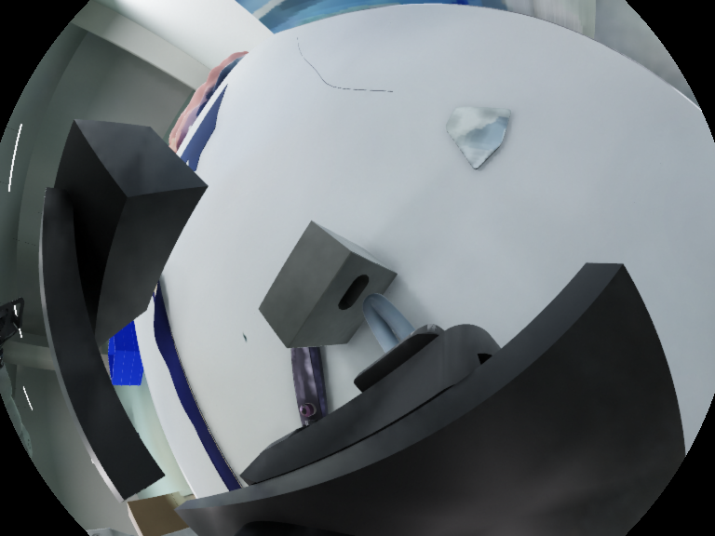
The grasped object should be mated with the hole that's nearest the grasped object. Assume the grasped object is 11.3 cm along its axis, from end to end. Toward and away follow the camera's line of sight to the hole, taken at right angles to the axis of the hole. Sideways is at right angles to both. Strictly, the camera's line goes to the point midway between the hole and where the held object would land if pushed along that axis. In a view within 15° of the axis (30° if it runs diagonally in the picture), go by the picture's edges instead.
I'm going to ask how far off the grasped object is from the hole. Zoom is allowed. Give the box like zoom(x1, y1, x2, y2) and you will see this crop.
zoom(320, 250, 460, 390)
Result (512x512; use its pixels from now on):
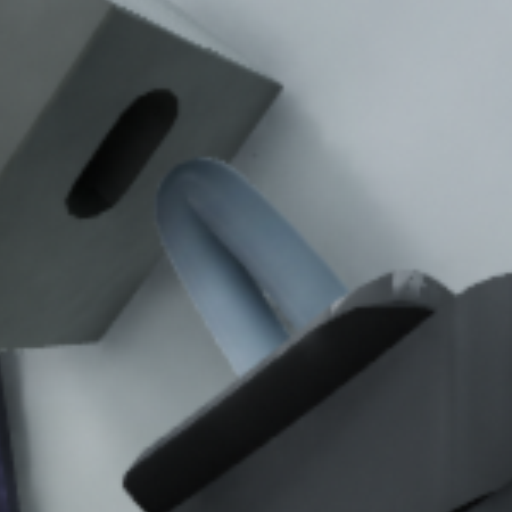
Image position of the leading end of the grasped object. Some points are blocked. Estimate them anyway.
[174, 170]
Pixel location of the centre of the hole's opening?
[123, 155]
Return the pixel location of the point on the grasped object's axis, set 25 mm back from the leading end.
[272, 304]
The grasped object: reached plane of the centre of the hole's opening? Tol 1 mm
No
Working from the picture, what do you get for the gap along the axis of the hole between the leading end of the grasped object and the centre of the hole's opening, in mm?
7.8 mm
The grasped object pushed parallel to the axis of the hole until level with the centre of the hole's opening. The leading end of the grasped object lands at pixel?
[139, 139]
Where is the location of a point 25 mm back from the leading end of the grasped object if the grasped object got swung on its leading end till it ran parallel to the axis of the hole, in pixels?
[299, 277]
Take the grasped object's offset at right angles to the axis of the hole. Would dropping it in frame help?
Yes
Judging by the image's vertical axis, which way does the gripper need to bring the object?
Down
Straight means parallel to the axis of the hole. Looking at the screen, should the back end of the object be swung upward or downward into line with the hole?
upward
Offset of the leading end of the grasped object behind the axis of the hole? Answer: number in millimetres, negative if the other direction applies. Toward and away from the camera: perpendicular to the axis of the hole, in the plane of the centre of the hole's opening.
0.3
